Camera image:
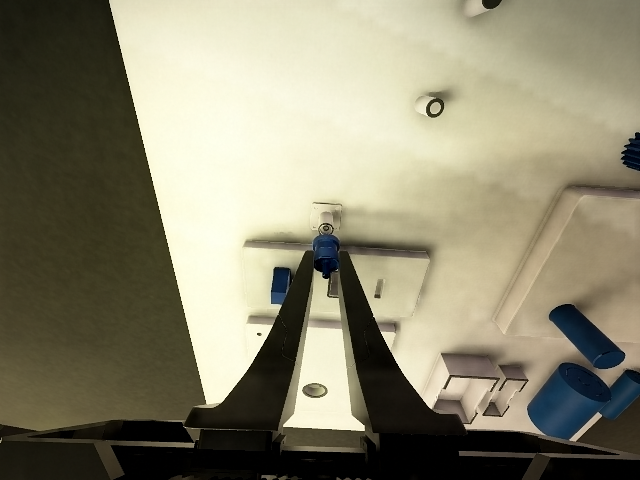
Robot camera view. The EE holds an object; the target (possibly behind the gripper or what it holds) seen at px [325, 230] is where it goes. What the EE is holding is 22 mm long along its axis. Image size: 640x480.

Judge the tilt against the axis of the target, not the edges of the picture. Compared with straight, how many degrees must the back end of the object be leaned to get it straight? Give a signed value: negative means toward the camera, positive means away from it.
-15.9°
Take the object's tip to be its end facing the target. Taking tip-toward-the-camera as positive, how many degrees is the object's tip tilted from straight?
15.9 degrees
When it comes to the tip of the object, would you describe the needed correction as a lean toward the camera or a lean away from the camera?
Away
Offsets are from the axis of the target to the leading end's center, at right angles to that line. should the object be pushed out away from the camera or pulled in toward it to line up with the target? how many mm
pulled in toward the camera, 2.2 mm
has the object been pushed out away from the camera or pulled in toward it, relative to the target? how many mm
pushed out away from the camera, 2.2 mm
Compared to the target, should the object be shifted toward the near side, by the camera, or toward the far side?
Toward the near side, 2.2 mm.
